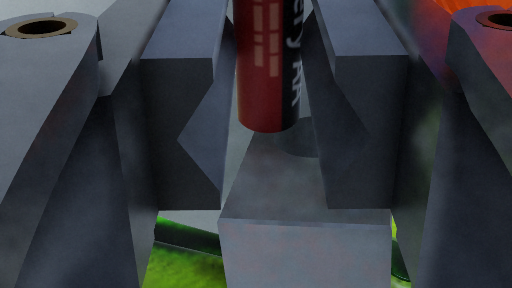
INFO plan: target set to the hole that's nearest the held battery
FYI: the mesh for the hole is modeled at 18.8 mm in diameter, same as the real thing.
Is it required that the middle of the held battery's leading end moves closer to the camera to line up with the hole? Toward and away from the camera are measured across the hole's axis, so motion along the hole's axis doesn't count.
yes
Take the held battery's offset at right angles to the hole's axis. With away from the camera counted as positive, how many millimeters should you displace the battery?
-5.3 mm
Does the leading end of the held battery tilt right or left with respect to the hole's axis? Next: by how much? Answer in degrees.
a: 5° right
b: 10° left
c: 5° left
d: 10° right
c
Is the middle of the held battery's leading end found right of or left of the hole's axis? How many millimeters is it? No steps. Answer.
10.4 mm left
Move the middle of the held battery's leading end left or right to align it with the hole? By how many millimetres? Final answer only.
10.4 mm right
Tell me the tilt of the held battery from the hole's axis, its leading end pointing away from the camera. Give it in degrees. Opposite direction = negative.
+6
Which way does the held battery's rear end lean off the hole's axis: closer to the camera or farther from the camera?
closer
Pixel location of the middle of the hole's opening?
[316, 135]
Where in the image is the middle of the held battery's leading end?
[268, 121]
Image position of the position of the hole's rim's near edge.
[319, 157]
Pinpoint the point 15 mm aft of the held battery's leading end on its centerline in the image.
[268, 61]
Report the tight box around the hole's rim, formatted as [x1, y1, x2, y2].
[273, 115, 360, 157]
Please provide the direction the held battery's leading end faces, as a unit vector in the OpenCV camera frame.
[0.02, 0.81, 0.58]
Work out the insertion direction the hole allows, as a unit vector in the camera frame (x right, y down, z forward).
[0.09, 0.87, 0.49]
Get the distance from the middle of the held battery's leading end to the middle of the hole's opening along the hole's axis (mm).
1.6
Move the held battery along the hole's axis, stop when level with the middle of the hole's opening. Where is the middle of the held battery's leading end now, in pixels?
[269, 127]
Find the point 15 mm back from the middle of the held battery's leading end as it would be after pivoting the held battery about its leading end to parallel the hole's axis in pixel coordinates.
[262, 58]
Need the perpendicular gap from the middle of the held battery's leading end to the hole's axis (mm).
11.6
